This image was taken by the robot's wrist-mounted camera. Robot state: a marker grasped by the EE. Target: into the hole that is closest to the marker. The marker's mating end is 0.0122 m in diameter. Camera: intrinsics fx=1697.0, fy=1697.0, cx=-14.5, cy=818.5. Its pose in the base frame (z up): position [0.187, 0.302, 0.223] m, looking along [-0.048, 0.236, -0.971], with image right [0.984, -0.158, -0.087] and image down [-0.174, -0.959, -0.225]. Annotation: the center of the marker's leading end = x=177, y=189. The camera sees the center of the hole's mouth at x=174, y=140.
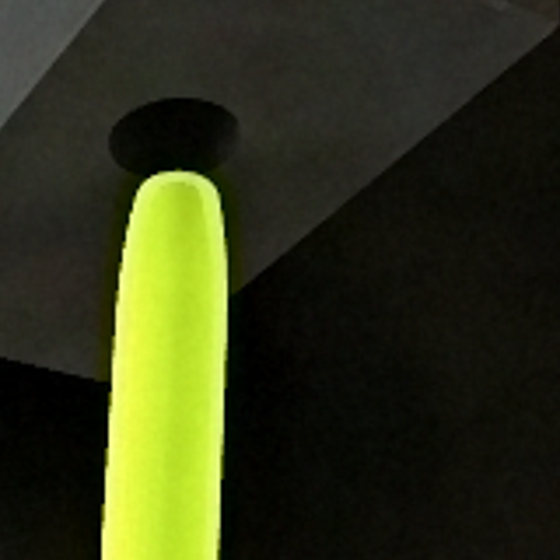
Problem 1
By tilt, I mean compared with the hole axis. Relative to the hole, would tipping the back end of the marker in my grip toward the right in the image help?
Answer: Yes
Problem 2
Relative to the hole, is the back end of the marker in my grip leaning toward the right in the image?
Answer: No
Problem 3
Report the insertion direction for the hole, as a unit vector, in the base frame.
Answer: [0.15, 0.99, 0.00]
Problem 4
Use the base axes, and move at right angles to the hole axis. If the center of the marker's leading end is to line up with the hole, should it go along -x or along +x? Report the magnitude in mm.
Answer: 0.3 mm -x
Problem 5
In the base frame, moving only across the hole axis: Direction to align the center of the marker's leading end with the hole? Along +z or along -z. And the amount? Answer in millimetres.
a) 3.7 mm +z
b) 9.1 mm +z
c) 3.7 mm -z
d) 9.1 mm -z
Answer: a
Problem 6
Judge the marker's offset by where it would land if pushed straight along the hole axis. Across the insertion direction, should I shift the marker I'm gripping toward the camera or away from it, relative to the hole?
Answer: I should shift it toward the camera.
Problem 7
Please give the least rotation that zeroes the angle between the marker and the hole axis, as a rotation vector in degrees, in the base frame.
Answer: [-1, 0, 4]
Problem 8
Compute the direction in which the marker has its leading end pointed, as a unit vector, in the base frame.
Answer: [0.23, 0.97, 0.02]
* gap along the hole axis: 3.7 mm
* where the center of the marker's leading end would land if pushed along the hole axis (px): x=176, y=160
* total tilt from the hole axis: 4.6°
